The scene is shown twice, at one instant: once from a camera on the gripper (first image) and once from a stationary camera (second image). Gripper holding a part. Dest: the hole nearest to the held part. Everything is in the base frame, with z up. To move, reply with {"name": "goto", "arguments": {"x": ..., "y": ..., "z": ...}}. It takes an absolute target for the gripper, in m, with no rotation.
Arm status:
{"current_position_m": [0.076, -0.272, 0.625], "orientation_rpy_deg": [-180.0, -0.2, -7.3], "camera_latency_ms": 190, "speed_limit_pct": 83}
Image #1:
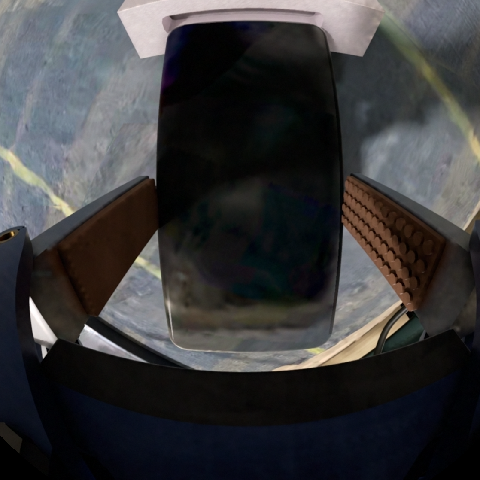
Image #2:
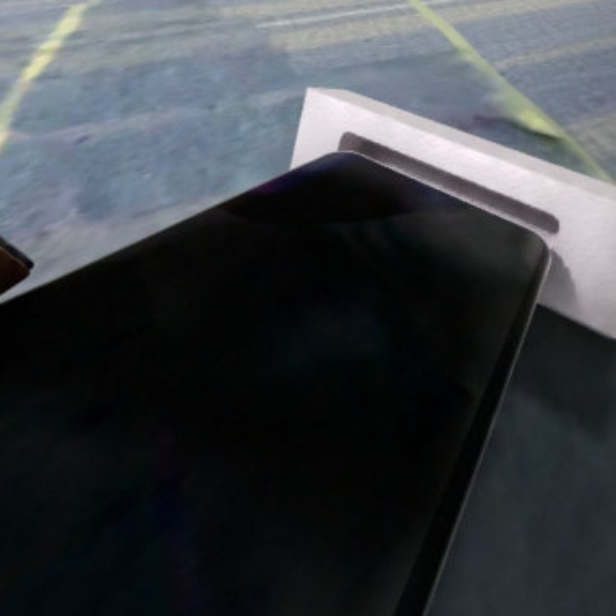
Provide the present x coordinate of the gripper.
0.076
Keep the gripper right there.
{"name": "goto", "arguments": {"x": 0.076, "y": -0.272, "z": 0.625}}
